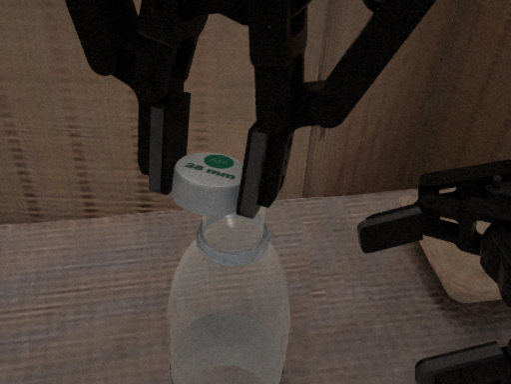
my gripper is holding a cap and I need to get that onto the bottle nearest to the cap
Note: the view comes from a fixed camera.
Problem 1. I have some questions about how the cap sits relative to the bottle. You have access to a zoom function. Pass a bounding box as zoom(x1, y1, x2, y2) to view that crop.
zoom(90, 110, 290, 310)
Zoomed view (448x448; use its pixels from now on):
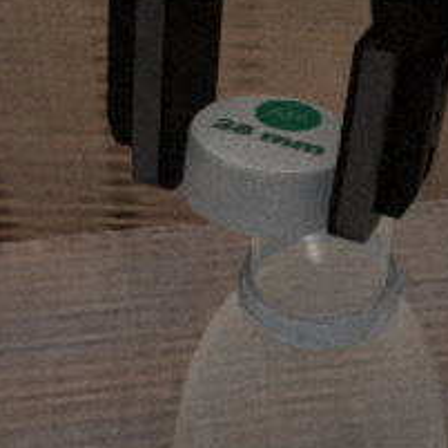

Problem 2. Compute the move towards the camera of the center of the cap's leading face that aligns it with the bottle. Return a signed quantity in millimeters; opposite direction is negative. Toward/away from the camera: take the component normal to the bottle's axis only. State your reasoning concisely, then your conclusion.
Lower end at [267, 193], bottle at [322, 221]
Gap along the axis ≈ 4.8 mm
Pushed straight on, it lands at [267, 212]
Its miss has a component of 8.0 px further from the camera
Scale that way ≈ 3.63 px/mm
Offset = 8.0 / 3.63 = 2.2 mm
Final answer: 2.2

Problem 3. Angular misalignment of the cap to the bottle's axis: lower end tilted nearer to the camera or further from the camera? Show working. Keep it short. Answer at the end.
If it were straight, the cap would be seen about 49° from end-on
It's seen about 60° from end-on
Its top leans 60 - 49 = 11° further from the camera, so its lower end points nearer to the camera
Final answer: Nearer

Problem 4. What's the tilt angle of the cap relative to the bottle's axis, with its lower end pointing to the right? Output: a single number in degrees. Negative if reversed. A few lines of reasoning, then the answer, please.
Lower end at [267, 193]
10 mm back along its center line: [272, 145]
If it were straight, that would be at [267, 151]
The difference has a component of 5.4 px to the right
At about 5.61 px/mm, that's 5.4 / 5.61 = 1.0 mm
Its top leans asin(1.0 / 10) = 6° that way, so its lower end points to the left
Final answer: -6

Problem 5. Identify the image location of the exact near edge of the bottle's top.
[323, 271]

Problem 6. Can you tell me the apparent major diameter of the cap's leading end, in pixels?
169

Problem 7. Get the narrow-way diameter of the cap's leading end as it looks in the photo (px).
86

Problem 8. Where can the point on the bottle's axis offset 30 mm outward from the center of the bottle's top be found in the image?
[326, 89]

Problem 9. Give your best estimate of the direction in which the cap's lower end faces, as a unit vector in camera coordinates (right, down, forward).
[-0.13, 0.86, 0.49]

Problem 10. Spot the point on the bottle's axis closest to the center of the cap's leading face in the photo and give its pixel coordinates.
[323, 201]
